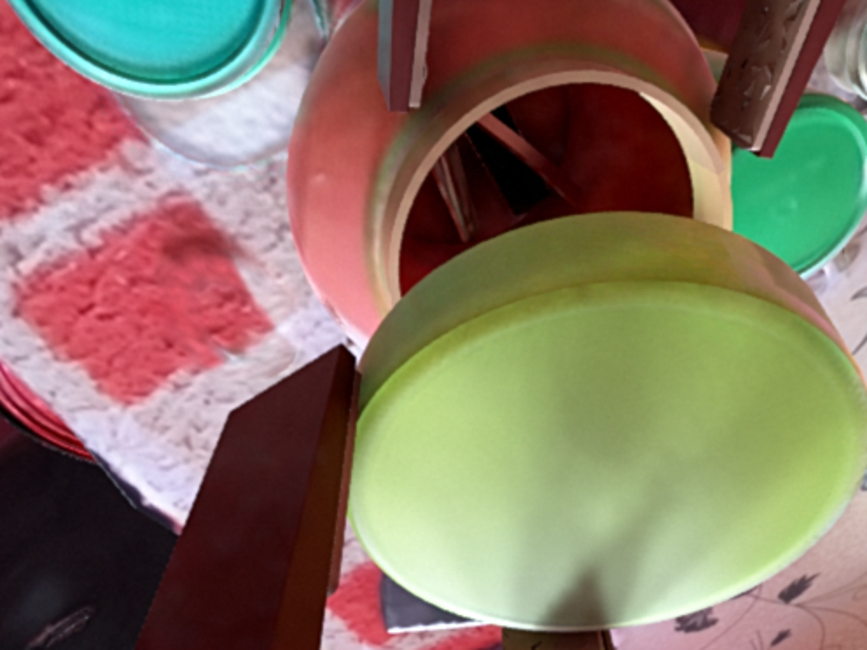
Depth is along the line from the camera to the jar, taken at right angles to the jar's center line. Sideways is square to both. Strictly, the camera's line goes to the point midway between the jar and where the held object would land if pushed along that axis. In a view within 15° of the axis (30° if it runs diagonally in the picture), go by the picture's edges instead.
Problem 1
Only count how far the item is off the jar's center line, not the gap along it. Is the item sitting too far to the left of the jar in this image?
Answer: Yes
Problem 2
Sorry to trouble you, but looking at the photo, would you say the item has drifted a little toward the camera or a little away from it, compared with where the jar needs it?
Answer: away
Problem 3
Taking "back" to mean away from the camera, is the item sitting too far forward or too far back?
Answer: too far back
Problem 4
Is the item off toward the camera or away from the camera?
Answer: away from the camera
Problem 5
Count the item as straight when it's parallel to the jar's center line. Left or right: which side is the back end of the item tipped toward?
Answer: Left
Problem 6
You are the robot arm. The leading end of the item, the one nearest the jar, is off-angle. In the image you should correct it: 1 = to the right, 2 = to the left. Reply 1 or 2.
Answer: 2
